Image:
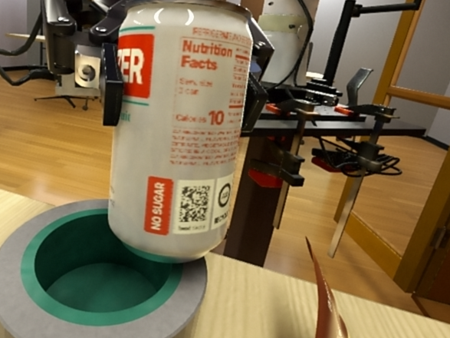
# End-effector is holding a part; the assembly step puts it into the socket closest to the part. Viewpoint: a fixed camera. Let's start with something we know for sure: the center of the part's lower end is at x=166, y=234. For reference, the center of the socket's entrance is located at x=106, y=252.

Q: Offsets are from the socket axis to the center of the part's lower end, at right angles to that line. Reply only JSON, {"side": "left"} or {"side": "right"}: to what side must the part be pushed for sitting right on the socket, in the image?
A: {"side": "left"}
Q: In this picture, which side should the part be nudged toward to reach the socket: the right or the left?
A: It should be nudged toward the left.
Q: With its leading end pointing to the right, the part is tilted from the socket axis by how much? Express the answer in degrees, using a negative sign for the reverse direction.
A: 3
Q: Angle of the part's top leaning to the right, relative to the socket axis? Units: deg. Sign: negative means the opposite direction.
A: -3
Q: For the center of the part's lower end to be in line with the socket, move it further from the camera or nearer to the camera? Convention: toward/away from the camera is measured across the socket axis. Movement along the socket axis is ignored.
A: nearer
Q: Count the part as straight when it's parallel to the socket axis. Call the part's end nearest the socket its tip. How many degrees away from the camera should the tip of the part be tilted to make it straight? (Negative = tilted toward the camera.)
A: 7°
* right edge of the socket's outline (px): x=172, y=259
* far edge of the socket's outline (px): x=116, y=214
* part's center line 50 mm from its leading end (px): x=175, y=136
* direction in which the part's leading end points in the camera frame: [-0.09, 0.98, 0.17]
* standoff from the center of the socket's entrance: 4.3 mm
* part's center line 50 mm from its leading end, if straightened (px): x=181, y=140
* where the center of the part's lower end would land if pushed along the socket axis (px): x=164, y=241
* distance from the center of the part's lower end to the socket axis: 29.5 mm
